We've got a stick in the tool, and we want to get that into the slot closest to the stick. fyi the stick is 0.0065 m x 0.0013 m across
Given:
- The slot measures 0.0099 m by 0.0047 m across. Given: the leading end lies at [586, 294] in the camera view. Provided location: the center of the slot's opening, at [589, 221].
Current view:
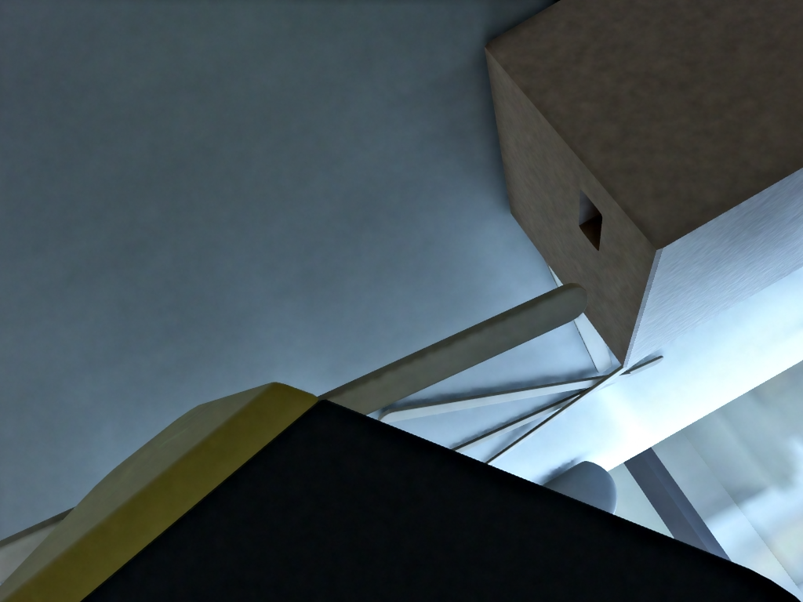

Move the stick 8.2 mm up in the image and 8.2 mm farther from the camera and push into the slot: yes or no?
No. That move goes the wrong way. Swing the stick's rear end 5.5 deg down in the image and 4.9 deg farther from the camera, pivoting on its leading end. Roll it 21.9 deg clockwise, as seen from its rear end. Move the stick 8.2 mm up in the image and 8.2 mm closer to the camera. Then slide it straight in.

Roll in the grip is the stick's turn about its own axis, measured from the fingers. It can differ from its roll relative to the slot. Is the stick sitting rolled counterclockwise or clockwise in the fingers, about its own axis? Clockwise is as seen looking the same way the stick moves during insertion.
Counterclockwise

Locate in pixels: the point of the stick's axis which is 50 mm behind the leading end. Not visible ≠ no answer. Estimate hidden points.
[255, 446]

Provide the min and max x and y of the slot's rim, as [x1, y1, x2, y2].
[578, 187, 602, 252]

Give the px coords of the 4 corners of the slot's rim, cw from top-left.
[580, 187], [602, 215], [598, 252], [578, 227]

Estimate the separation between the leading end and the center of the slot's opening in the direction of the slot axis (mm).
3.2 mm

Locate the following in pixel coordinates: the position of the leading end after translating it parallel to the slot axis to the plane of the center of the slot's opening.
[606, 283]
